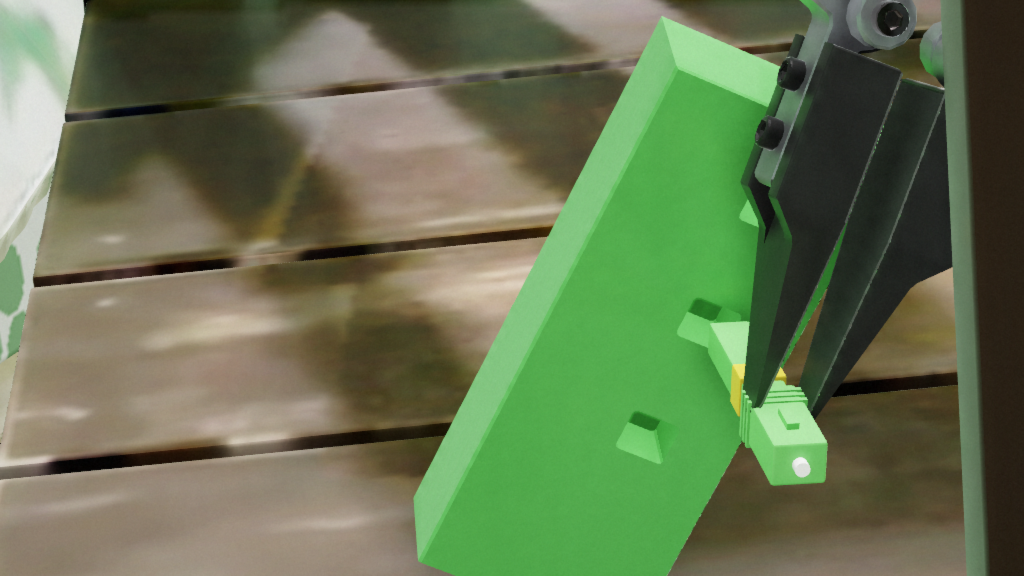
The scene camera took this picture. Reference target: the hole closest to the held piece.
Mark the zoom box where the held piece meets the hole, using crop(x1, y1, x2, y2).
crop(660, 230, 820, 390)
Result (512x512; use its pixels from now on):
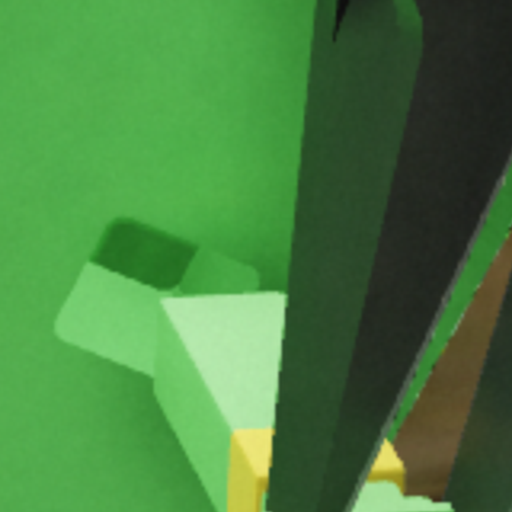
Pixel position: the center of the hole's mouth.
(157, 303)
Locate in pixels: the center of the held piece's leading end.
(218, 342)
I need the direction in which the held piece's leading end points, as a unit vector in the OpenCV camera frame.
[-0.16, -0.39, 0.91]
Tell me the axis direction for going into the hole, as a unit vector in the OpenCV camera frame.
[-0.06, -0.43, 0.90]
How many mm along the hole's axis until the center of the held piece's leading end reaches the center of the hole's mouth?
2 mm
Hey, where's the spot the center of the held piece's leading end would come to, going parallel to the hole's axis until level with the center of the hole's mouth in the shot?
(213, 322)
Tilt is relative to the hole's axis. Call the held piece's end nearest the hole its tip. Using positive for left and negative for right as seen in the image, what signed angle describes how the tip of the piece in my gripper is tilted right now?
6°
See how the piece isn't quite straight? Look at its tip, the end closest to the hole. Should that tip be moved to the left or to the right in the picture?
Right
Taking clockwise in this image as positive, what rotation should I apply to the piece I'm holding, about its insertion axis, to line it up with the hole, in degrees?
+24°
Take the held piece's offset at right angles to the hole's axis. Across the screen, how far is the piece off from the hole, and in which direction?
3 mm to the right
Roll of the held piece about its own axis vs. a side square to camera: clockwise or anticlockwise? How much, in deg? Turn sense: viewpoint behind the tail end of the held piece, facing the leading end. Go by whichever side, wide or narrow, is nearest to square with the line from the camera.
clockwise, 29°
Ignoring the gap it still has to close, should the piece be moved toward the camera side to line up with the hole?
Yes
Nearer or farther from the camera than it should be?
farther
